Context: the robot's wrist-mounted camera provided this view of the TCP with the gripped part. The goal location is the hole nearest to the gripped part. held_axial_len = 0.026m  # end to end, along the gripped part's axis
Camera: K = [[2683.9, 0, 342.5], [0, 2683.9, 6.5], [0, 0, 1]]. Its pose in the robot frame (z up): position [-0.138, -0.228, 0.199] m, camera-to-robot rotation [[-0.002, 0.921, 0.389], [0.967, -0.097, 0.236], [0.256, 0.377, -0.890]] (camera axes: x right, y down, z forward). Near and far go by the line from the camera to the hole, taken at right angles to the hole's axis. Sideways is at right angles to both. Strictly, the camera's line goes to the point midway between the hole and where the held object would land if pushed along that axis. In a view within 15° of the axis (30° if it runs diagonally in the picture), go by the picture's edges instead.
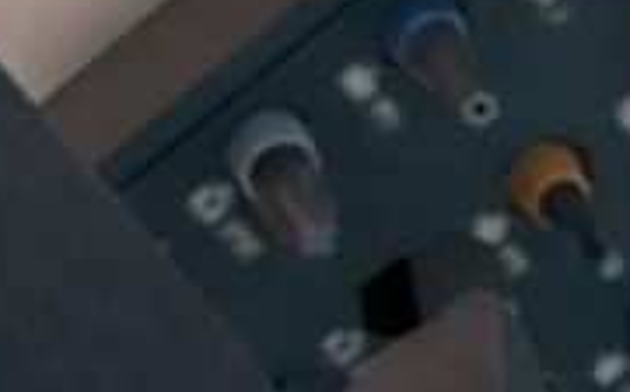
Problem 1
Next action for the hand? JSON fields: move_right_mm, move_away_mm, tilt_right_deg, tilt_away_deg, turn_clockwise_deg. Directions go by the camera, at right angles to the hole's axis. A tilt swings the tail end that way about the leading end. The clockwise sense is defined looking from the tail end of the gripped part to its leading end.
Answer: {"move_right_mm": -4.5, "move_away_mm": 7.4, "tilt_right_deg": 7, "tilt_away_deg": 1, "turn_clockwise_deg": 0}
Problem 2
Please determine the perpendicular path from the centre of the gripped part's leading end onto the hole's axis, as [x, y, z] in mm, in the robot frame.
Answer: [8.6, -0.5, 0.0]
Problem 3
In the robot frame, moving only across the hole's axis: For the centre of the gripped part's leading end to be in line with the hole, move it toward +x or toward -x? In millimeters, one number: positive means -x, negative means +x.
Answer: -8.6
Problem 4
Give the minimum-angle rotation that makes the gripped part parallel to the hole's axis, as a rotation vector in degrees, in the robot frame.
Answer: [-6, -2, 0]
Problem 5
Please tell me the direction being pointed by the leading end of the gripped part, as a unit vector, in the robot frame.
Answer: [-0.04, 0.11, -0.99]
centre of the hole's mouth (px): (404, 299)
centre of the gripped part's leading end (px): (451, 265)
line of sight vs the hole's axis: 33°
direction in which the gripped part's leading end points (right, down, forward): [-0.15, -0.42, 0.89]
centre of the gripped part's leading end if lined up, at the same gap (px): (443, 365)
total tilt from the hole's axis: 7°
